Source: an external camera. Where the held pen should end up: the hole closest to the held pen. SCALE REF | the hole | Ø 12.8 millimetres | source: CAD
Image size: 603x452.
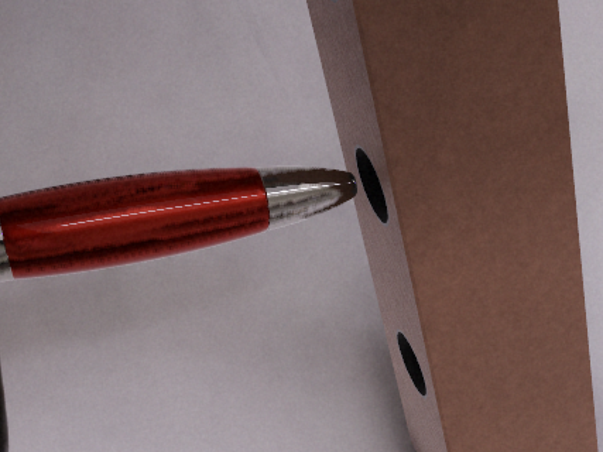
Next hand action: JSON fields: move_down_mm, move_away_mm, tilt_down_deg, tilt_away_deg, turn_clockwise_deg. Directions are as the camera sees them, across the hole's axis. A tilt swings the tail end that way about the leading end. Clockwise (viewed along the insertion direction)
{"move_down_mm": 1.2, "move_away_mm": 2.3, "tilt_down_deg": 10, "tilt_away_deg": 4, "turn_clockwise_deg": 0}
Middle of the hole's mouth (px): (371,185)
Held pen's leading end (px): (354,184)
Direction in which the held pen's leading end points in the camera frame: [0.93, -0.21, 0.31]
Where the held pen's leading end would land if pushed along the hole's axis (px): (372,177)
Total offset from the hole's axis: 2.6 mm
